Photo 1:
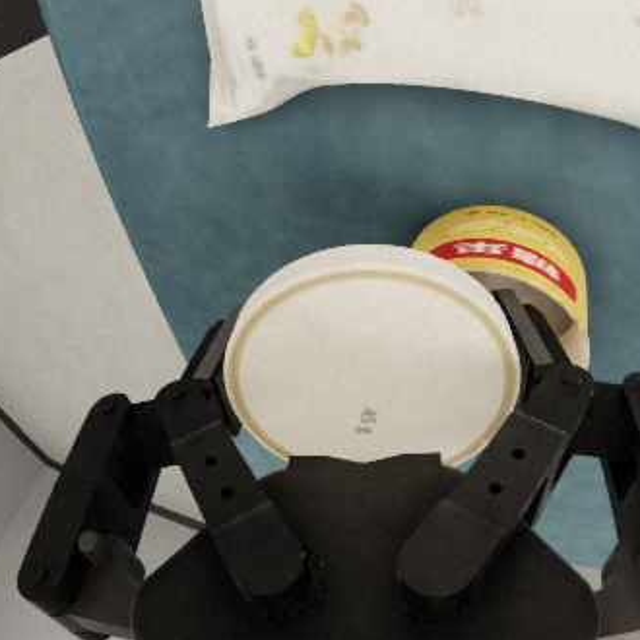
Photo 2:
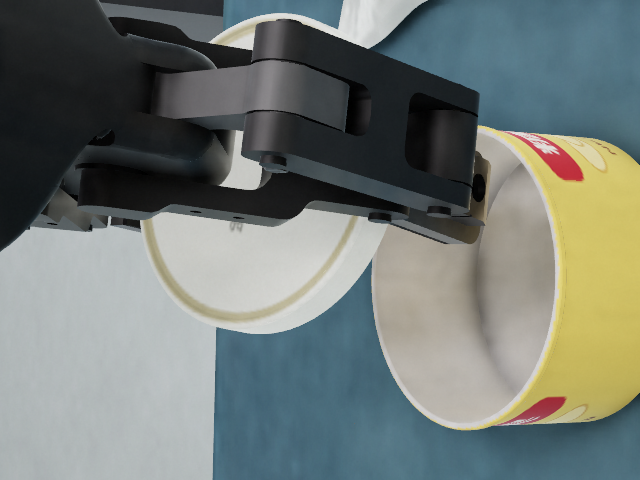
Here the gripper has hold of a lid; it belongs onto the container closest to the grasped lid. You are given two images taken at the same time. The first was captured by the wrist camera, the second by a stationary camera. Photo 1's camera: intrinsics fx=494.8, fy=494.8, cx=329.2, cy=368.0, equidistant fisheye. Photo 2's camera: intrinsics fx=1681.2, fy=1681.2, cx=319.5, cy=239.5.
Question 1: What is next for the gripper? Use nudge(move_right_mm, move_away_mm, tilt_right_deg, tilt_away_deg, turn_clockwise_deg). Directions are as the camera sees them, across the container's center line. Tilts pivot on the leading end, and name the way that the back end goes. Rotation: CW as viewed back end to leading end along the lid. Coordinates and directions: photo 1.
nudge(29.8, 18.6, -14, 11, 0)
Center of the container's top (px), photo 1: (482, 354)
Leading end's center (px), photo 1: (372, 372)
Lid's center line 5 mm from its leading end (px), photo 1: (371, 385)
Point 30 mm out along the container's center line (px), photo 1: (466, 428)
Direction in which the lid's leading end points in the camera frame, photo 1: [0.09, -0.66, 0.75]
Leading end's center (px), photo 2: (275, 176)
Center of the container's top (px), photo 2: (458, 277)
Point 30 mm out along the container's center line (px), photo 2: (352, 275)
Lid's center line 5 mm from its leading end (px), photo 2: (261, 172)
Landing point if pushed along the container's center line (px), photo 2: (393, 183)
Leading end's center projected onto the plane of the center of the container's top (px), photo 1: (404, 289)
